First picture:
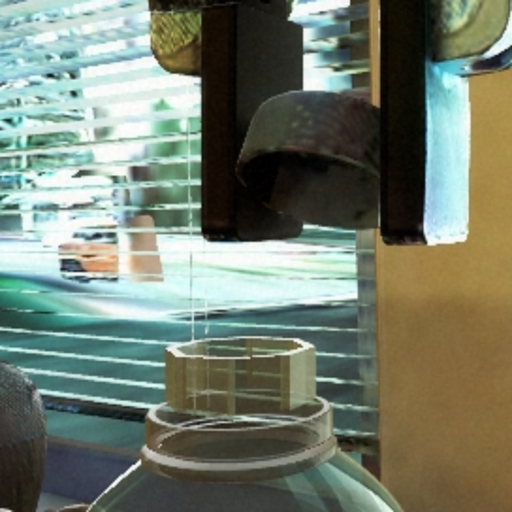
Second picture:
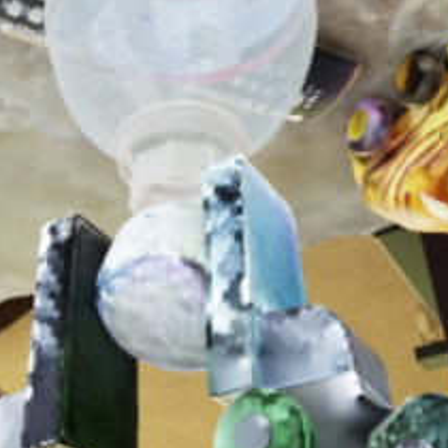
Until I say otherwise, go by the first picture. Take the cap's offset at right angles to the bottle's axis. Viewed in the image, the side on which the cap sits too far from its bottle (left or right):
Right

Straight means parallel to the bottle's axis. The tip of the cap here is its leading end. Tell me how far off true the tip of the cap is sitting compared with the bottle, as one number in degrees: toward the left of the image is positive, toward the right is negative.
13.9°

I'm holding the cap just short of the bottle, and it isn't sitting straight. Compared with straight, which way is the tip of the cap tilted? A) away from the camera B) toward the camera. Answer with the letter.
B

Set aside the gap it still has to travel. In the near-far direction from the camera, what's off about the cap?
It's too far from the camera.

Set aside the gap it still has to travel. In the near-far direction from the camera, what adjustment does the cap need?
Move it nearer the camera.
